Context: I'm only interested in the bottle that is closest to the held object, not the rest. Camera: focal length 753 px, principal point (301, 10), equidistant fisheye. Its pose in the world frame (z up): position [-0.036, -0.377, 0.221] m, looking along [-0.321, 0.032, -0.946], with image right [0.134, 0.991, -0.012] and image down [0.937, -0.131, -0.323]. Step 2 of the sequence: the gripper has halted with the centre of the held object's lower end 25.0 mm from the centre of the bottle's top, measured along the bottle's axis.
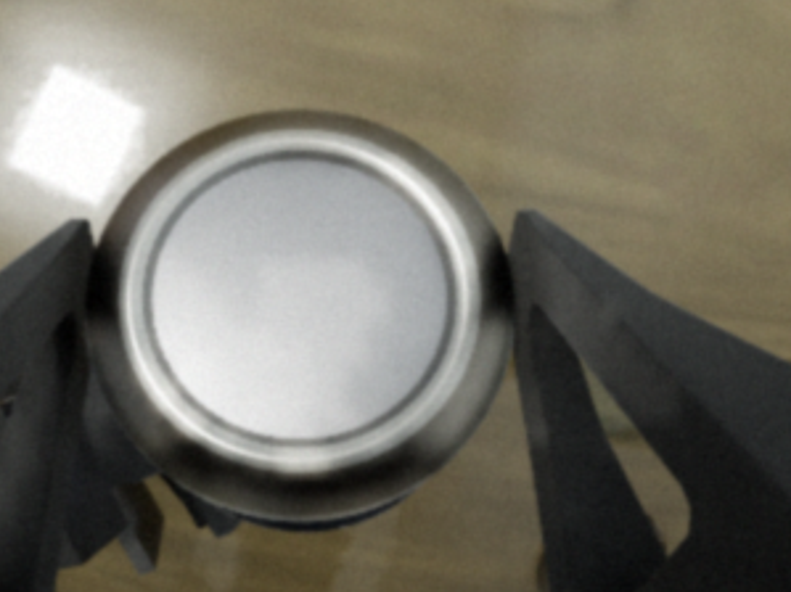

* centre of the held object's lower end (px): (299, 311)
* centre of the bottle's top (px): (304, 387)
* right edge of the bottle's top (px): (466, 382)
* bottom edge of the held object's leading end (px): (299, 520)
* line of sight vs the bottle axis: 10 degrees
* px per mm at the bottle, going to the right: 5.5
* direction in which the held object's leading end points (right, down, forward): [0.00, 0.58, 0.82]
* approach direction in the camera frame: [0.01, 0.32, 0.95]
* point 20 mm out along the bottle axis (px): (303, 408)
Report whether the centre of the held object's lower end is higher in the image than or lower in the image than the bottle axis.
higher
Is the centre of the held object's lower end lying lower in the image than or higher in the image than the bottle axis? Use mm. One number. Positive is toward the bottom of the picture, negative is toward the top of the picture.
-16
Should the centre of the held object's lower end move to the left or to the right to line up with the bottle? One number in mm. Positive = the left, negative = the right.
-1
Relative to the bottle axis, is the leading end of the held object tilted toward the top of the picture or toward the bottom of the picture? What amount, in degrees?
down, 17 degrees
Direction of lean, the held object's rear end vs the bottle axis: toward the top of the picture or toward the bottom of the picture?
up
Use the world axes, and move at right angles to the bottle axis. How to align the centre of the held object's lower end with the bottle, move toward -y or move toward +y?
-y
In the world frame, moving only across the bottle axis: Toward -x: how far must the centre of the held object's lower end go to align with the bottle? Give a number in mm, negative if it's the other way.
-16
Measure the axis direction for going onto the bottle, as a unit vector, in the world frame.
[0.00, 0.00, -1.00]
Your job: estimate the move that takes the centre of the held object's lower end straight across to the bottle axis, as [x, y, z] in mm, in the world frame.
[16.2, -1.7, 0.0]
